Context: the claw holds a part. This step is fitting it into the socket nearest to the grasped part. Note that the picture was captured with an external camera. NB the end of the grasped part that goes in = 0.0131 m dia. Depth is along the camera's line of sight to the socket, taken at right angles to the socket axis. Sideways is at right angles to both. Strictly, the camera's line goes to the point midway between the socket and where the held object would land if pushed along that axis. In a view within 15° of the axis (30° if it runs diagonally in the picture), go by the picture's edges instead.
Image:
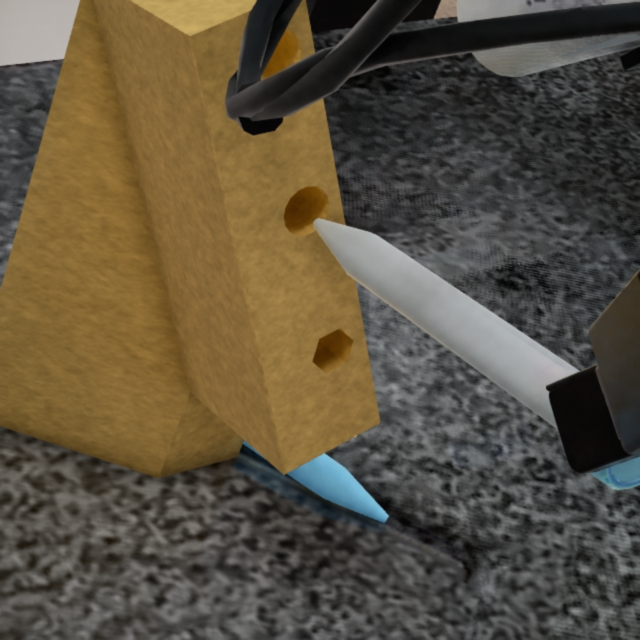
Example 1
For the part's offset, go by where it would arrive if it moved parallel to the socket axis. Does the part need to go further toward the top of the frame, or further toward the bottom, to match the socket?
Further toward the top
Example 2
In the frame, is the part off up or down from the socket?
down
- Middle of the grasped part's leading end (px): (317, 223)
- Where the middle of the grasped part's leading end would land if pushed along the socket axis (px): (308, 217)
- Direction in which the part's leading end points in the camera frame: [-0.55, -0.42, 0.72]
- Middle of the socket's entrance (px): (306, 211)
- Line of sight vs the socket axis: 40°
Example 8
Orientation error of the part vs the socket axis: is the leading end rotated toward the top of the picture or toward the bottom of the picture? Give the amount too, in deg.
Up, 1°
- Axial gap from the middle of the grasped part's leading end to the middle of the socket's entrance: 4.5 mm
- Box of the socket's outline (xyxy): [283, 186, 329, 235]
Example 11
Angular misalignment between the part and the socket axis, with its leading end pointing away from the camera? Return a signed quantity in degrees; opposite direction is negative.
-1
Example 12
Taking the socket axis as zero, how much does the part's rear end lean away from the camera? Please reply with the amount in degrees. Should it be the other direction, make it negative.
1
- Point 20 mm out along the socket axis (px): (346, 238)
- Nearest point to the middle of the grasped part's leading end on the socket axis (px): (315, 217)
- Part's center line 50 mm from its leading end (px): (423, 297)
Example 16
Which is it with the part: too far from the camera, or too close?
Too far from the camera, 1.9 mm.
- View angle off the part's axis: 42°
